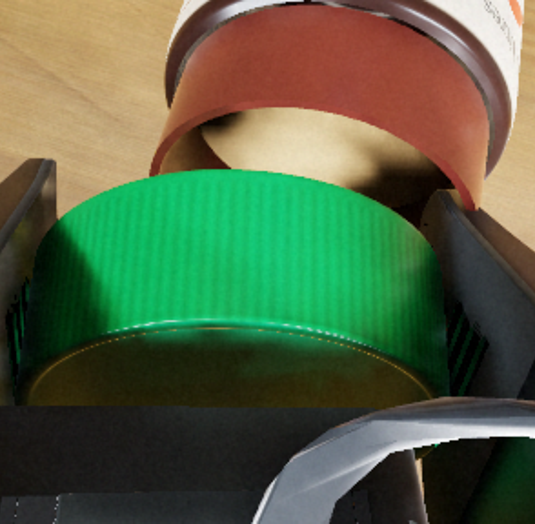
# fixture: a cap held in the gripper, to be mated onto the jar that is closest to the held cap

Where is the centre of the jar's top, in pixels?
(308, 216)
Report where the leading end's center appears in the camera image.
(237, 292)
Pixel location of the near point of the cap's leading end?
(262, 169)
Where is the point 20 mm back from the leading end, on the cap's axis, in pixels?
(233, 401)
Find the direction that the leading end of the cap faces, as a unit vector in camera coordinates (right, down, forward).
[0.03, -0.84, 0.54]
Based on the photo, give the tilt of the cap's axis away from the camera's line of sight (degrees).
59 deg
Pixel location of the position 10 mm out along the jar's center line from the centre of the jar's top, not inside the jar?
(298, 262)
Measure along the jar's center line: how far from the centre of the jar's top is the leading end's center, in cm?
1.87 cm
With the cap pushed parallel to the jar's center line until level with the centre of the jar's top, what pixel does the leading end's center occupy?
(260, 204)
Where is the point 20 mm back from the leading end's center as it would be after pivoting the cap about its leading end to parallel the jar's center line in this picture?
(209, 398)
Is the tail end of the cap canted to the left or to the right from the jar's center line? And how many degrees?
Right, 11 deg
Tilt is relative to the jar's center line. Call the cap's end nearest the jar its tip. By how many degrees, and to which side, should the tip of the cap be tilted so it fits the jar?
11° to the right
